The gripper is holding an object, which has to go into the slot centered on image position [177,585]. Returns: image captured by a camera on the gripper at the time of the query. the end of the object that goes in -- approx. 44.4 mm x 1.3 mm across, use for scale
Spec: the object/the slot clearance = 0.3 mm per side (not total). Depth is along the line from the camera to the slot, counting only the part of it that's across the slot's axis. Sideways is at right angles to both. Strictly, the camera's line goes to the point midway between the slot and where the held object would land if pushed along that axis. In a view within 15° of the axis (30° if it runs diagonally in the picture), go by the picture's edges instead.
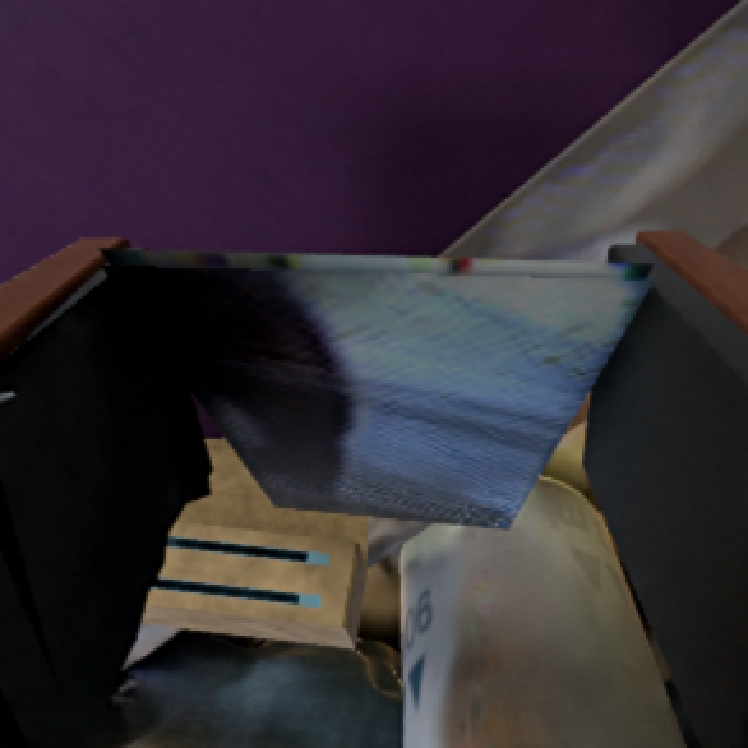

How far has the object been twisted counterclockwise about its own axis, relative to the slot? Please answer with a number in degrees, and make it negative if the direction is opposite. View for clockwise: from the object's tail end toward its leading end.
2
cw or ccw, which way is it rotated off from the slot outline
ccw
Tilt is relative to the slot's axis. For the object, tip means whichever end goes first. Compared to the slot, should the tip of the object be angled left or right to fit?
Left.
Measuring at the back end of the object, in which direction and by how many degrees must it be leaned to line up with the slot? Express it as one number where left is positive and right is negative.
-3°
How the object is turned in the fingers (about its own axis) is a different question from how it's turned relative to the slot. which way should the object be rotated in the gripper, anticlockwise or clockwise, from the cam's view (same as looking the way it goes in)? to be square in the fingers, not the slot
anticlockwise
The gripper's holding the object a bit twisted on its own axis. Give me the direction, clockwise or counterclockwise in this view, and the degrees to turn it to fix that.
Counterclockwise, 7°
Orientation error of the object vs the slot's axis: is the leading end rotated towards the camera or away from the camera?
Away
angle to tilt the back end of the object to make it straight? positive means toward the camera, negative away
-5°
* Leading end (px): [392, 517]
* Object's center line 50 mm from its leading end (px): [387, 430]
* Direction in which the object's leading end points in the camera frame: [-0.05, 0.41, 0.91]
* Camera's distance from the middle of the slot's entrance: 13.7 cm
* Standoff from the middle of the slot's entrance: 3.4 mm
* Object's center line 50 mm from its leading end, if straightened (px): [385, 394]
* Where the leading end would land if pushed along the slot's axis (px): [392, 522]
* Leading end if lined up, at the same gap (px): [172, 581]
